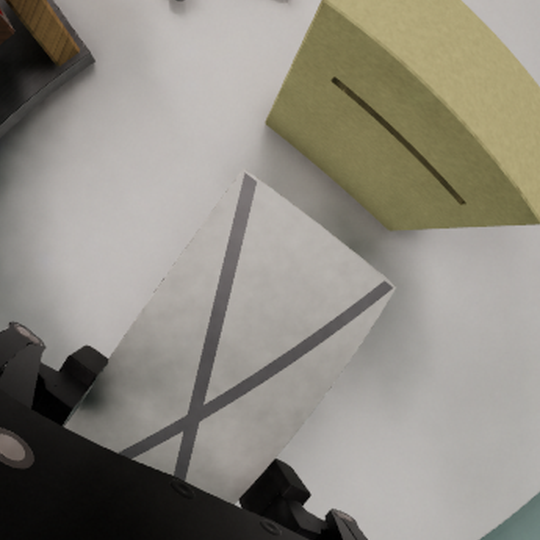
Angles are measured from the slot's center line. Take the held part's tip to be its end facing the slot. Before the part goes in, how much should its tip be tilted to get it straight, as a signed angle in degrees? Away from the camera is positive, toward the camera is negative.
-2.7°
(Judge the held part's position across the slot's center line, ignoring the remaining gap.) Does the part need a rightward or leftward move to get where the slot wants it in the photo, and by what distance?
Rightward, 3.3 mm
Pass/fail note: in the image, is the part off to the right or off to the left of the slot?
Off to the left
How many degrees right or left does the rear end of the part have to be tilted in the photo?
4.0° left.
